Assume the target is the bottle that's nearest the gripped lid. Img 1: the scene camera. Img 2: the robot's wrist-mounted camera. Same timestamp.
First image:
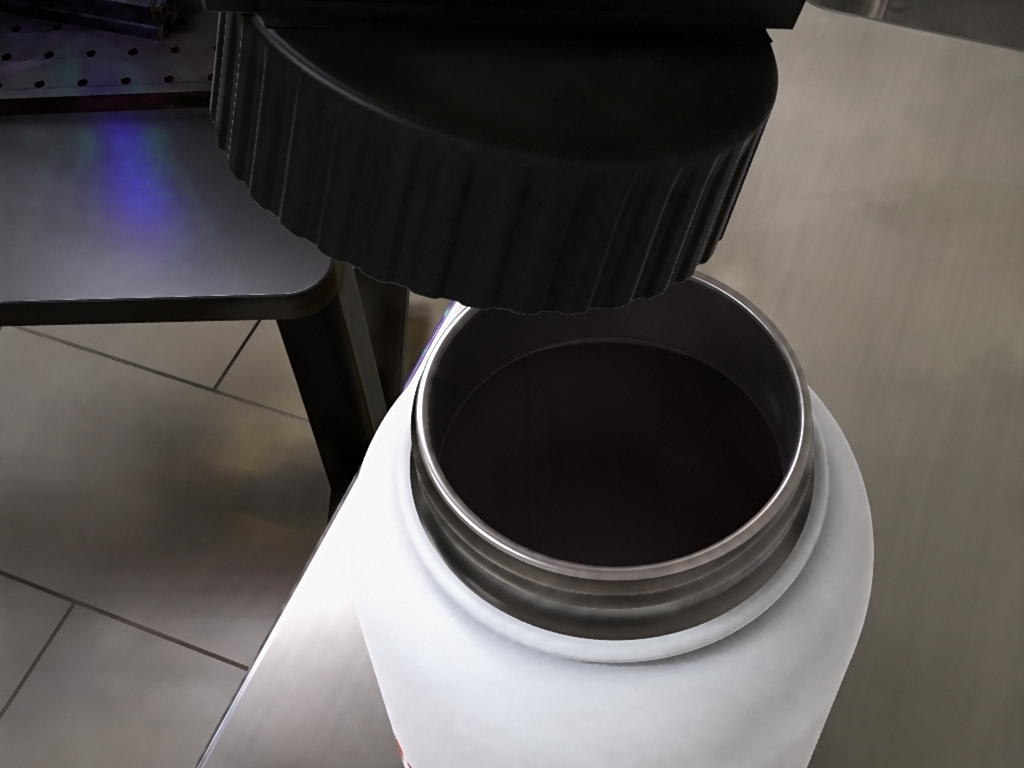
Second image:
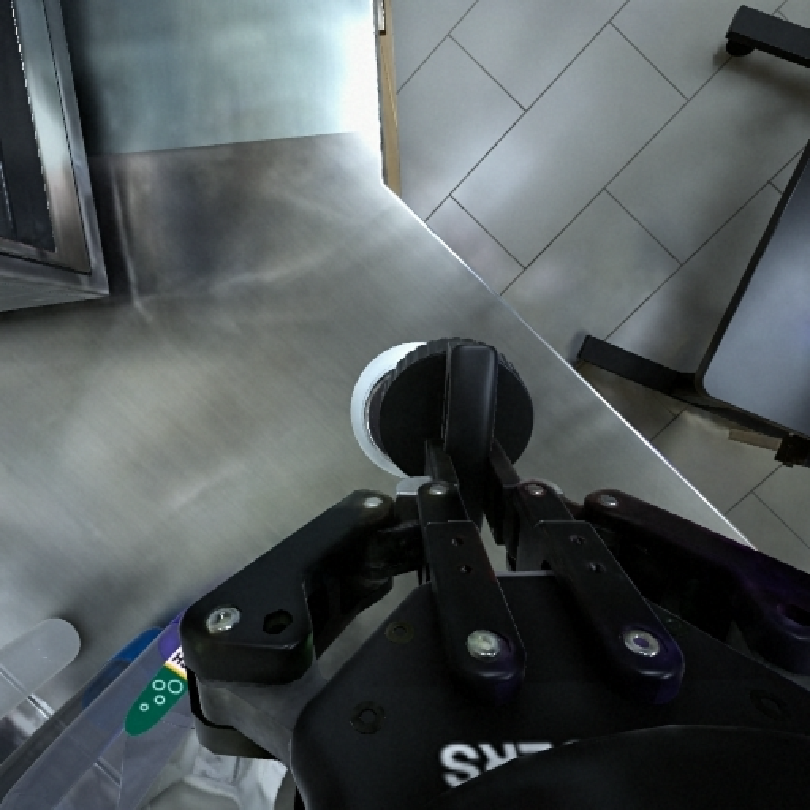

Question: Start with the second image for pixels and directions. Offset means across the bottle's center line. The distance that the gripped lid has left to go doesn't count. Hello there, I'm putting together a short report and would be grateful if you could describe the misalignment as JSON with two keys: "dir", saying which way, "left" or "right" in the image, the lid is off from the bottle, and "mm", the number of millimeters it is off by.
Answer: {"dir": "right", "mm": 19.6}
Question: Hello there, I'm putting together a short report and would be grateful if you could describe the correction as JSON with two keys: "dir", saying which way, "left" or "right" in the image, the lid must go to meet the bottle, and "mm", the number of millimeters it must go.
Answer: {"dir": "left", "mm": 19.6}
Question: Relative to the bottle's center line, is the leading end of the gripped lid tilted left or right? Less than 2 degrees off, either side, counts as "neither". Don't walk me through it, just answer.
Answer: Left
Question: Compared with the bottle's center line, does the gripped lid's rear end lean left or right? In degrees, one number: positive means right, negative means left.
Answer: 3
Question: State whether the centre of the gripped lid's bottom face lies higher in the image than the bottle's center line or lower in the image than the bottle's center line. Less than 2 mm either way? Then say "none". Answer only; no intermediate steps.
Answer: Higher
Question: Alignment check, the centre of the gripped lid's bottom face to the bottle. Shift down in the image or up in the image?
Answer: Down
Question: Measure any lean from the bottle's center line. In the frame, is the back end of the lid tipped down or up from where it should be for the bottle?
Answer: down
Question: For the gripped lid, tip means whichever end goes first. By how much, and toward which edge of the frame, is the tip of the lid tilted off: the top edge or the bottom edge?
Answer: 18° toward the top edge
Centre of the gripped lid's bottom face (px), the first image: (477, 140)
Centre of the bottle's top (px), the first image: (612, 400)
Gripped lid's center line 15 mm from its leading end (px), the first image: (503, 39)
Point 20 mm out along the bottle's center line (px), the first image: (615, 315)
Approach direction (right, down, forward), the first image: [0.04, 0.59, 0.81]
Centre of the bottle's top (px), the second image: (415, 418)
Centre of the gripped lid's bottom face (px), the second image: (452, 406)
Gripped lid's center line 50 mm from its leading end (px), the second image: (462, 459)
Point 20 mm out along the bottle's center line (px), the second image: (413, 423)
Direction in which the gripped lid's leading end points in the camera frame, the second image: [0.02, -0.40, 0.91]
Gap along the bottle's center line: 39.9 mm
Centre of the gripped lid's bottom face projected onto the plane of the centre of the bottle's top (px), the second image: (450, 399)
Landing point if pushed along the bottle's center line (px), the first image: (493, 330)
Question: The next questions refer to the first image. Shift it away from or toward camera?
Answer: Toward
